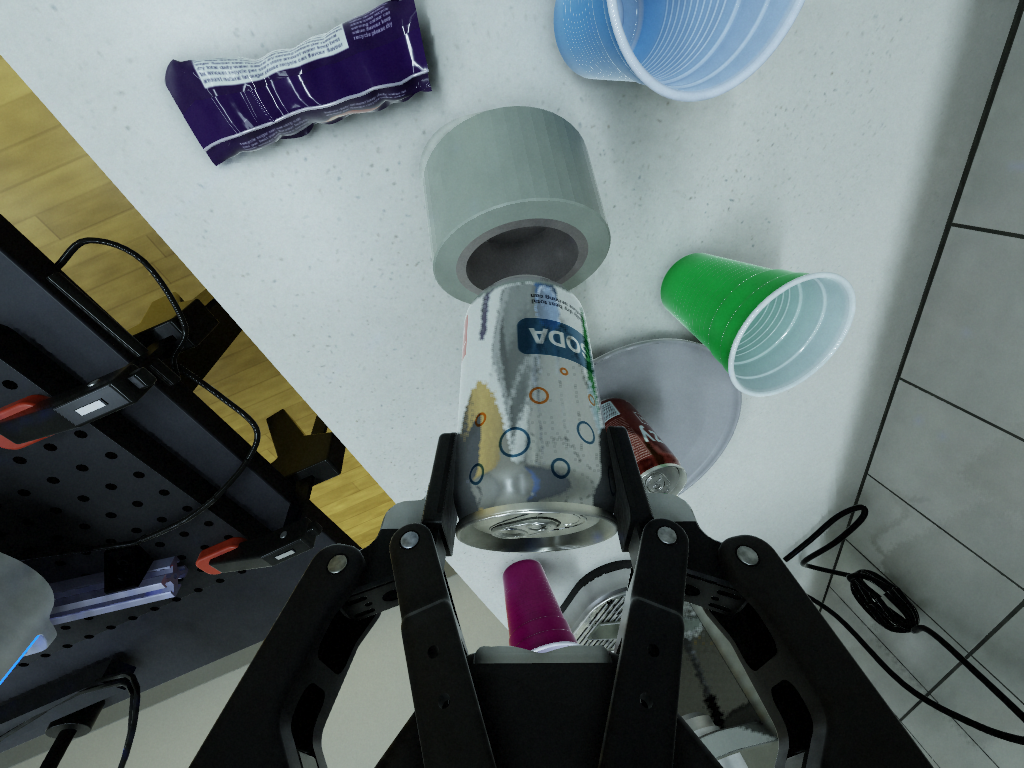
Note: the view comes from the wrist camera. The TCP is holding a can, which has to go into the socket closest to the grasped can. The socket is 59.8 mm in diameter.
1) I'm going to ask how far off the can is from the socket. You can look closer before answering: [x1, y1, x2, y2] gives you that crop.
[300, 40, 860, 600]
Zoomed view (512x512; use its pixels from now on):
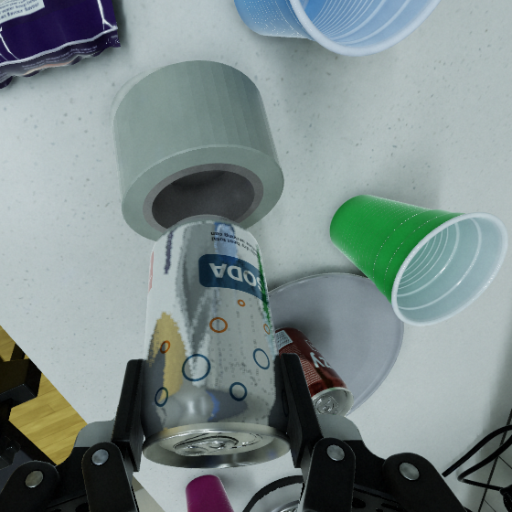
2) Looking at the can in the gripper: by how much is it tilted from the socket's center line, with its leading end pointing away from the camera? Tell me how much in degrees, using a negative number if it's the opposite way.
+19
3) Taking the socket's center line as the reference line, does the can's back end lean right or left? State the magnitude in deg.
5 degrees left
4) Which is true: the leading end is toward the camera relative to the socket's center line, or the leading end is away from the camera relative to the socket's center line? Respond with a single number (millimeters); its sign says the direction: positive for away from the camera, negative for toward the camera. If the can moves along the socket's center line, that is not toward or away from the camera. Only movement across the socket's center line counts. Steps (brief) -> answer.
Leading end at x=204, y=247, socket at x=203, y=205
Gap along the axis ≈ 30.3 mm
Pushed straight in, it lands at x=195, y=199
Its miss has a component of 8.0 px toward the camera
Scale that way ≈ 1.01 px/mm
Offset = 8.0 / 1.01 = 7.9 mm
=> -7.9
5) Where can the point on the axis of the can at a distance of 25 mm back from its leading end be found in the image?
x=206, y=284
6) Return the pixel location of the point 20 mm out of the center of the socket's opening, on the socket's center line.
x=209, y=236
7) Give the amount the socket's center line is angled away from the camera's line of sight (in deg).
57
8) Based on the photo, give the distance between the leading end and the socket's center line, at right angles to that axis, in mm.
8.7
